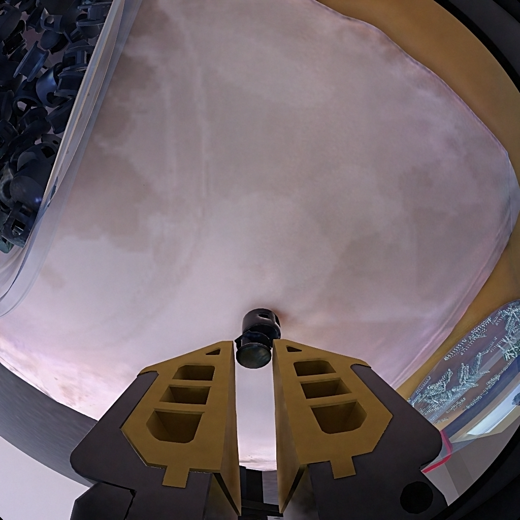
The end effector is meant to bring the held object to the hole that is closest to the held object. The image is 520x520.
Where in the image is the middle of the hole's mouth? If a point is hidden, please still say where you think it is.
(261, 337)
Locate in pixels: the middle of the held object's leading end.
(253, 343)
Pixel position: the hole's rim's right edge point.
(277, 336)
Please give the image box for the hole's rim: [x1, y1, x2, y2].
[245, 325, 277, 348]
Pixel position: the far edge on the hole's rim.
(262, 348)
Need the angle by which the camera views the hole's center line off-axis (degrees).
41°
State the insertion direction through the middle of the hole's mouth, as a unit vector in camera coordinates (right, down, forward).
[-0.04, -0.40, 0.91]
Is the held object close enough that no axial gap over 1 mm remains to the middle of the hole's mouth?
No
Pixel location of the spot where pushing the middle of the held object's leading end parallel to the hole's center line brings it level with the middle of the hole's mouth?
(252, 333)
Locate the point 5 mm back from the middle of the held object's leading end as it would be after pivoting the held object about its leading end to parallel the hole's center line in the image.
(253, 352)
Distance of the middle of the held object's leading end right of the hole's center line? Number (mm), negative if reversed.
-3.5
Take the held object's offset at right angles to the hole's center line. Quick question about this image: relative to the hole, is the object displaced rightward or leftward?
It's displaced leftward.
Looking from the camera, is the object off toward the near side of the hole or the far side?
Near side
